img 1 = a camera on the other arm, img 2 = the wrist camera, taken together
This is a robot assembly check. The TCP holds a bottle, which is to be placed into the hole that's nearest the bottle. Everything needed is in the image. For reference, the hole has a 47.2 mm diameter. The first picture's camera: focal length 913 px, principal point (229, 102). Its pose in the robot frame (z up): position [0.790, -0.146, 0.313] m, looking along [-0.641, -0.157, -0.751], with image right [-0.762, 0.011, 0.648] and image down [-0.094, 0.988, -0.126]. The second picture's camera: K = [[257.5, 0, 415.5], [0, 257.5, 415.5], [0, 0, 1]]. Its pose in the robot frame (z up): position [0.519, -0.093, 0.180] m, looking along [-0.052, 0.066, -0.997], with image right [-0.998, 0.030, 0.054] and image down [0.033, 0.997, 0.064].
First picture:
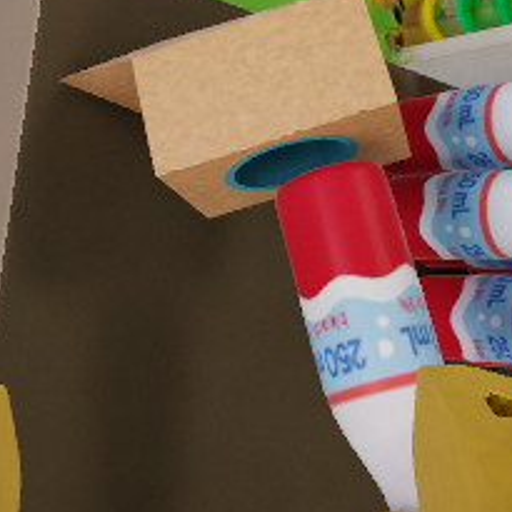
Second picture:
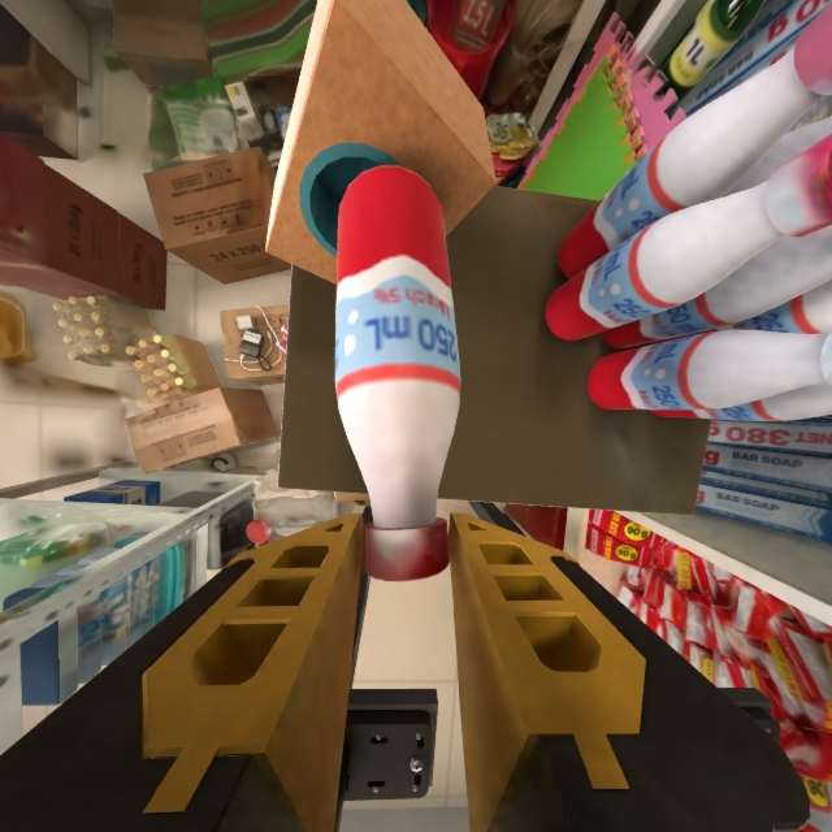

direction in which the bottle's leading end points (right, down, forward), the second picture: [-0.06, -0.97, 0.25]
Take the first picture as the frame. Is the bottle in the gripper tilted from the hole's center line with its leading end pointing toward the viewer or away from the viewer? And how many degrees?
1° toward
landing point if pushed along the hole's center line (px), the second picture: (391, 208)
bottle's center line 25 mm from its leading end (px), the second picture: (393, 267)
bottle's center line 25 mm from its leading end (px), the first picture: (344, 238)
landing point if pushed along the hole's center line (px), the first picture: (322, 161)
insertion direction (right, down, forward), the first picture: [-0.22, -0.89, 0.40]
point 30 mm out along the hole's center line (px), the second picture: (363, 270)
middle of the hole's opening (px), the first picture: (291, 164)
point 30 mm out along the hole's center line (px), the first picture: (310, 235)
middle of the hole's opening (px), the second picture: (364, 218)
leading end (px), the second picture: (391, 221)
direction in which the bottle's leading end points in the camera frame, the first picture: [-0.22, -0.90, 0.38]
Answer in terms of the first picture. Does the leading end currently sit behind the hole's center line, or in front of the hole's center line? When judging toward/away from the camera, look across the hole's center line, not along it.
behind
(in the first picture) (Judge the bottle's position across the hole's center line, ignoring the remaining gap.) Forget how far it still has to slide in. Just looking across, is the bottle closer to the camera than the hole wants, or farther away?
farther away
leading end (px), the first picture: (327, 179)
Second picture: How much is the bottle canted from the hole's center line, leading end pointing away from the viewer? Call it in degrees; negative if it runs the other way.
-1
